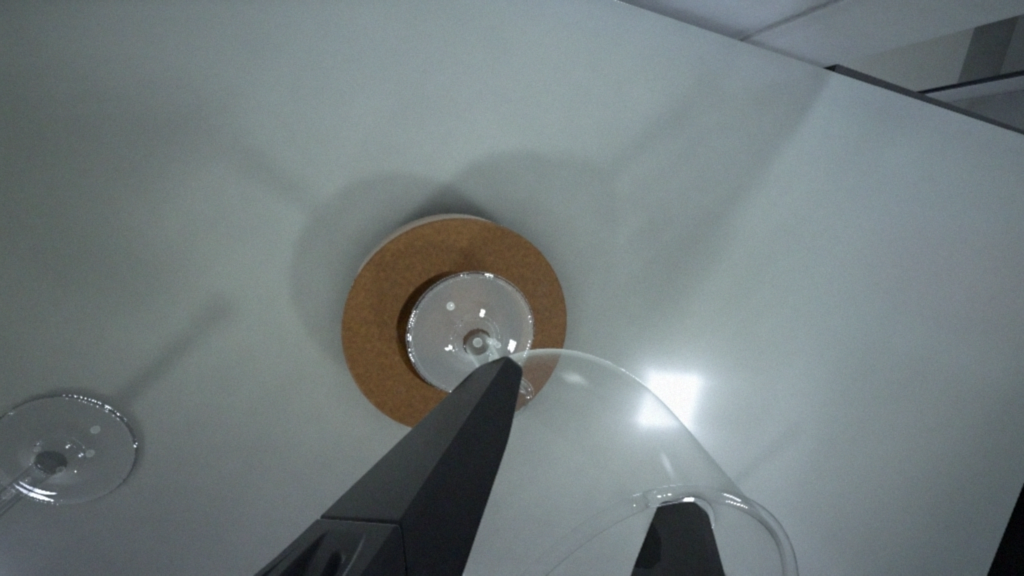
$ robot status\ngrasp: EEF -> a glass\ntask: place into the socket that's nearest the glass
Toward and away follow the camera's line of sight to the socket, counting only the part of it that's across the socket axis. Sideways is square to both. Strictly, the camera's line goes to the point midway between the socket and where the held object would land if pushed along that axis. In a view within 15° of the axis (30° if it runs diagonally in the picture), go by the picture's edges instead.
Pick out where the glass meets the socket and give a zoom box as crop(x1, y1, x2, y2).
crop(330, 96, 810, 576)
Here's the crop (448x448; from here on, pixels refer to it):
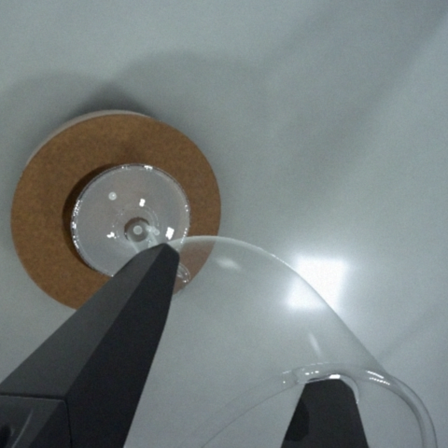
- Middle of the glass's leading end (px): (132, 222)
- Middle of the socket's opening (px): (122, 220)
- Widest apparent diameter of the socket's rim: 120 px
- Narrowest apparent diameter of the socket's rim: 111 px
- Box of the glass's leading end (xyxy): [71, 163, 189, 277]
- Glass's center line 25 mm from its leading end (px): (143, 241)
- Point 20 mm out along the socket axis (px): (129, 233)
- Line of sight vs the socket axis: 20°
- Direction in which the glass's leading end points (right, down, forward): [-0.26, -0.22, 0.94]
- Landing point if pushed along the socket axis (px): (127, 211)
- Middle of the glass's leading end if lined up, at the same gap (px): (127, 231)

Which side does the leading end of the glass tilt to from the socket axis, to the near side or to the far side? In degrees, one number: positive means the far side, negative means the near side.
0

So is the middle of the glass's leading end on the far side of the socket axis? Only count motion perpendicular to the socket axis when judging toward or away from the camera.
No
